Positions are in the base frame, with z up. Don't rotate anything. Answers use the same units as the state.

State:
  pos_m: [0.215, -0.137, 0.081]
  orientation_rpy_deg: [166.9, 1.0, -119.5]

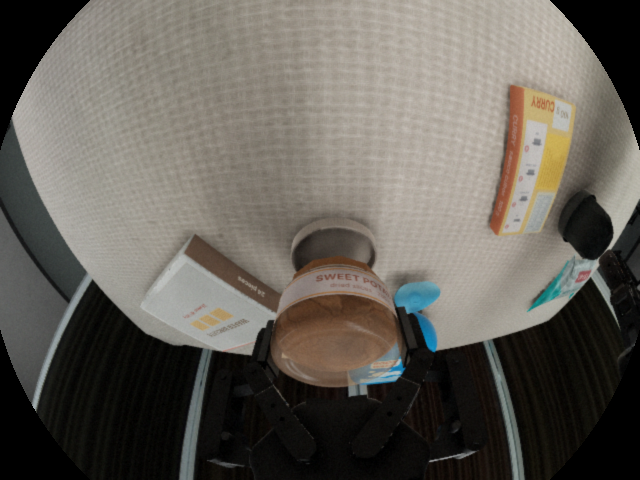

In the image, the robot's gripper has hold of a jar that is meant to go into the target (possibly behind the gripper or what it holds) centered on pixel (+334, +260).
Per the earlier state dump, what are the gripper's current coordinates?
[0.215, -0.137, 0.081]

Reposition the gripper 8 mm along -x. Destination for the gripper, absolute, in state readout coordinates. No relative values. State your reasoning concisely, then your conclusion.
Now at [0.215, -0.137, 0.081]
Move by [-0.008, 0.000, 0.000]
x: 0.215 - 0.008 = 0.207
y: -0.137 + 0.000 = -0.137
z: 0.081 + 0.000 = 0.081
So: [0.207, -0.137, 0.081]
